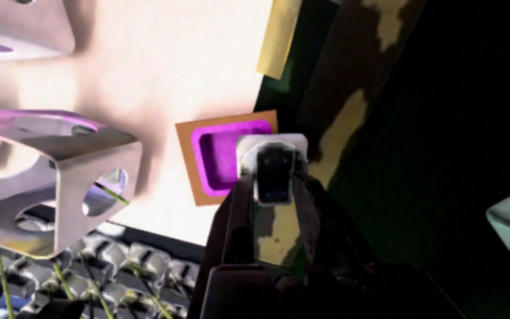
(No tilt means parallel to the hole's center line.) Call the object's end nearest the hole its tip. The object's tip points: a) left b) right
a
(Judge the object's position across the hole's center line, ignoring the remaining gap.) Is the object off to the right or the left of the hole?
It's off to the right.
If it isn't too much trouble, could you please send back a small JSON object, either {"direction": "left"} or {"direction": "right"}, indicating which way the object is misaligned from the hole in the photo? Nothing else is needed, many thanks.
{"direction": "right"}
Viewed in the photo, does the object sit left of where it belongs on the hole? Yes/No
No
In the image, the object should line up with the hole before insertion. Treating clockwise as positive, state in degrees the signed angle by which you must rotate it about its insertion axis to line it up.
-6°
